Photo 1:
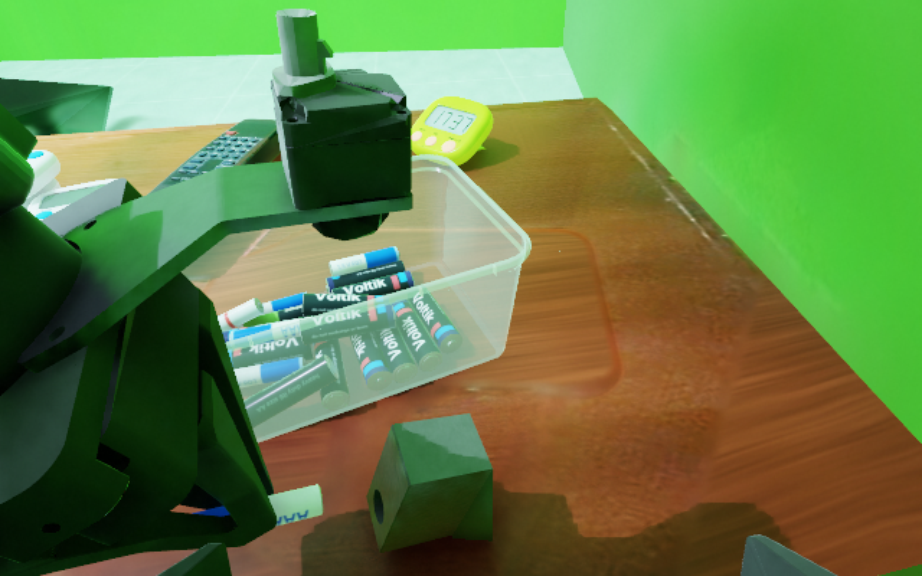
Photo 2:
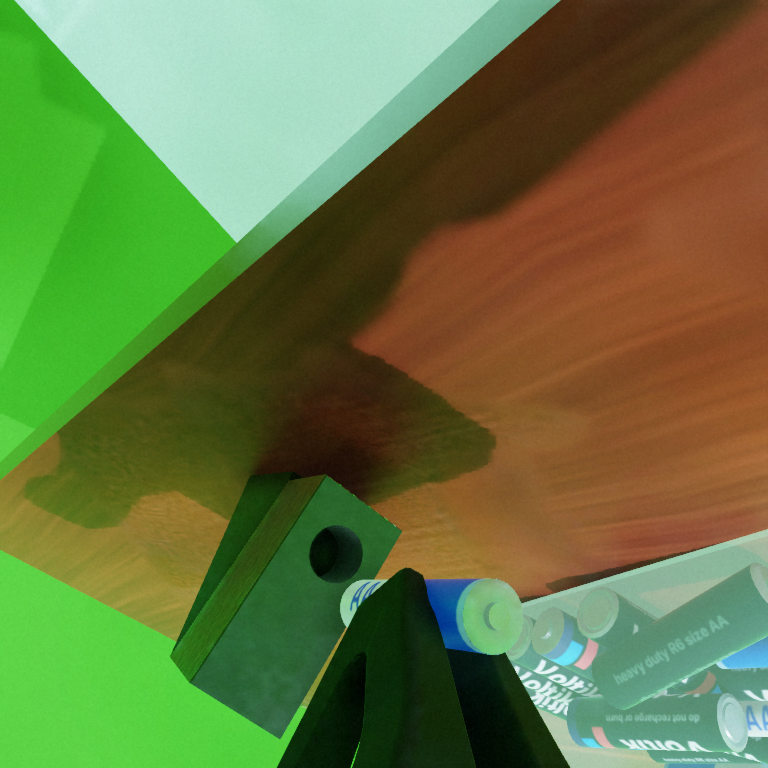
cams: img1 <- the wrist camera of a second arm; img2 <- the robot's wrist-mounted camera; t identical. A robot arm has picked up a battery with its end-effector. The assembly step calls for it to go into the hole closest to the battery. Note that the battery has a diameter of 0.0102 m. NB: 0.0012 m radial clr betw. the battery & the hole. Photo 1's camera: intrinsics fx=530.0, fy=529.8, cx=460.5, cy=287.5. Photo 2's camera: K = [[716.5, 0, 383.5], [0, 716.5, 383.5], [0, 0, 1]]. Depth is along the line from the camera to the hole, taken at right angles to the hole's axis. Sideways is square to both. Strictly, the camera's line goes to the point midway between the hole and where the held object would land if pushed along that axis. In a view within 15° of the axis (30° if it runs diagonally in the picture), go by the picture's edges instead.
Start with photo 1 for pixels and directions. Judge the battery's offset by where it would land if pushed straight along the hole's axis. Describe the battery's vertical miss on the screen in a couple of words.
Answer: Too far up
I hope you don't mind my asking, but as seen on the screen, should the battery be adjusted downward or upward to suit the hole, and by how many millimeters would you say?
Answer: Downward, 7 mm
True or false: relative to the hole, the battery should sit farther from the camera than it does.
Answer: True
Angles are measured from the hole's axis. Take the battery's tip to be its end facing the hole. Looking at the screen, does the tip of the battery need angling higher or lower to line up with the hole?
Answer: Lower
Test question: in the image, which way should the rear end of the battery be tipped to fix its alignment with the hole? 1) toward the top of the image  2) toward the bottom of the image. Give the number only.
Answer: 1
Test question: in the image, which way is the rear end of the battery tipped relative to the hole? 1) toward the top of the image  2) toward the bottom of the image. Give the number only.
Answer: 2
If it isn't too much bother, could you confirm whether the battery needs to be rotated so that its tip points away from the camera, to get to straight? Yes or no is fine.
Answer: Yes
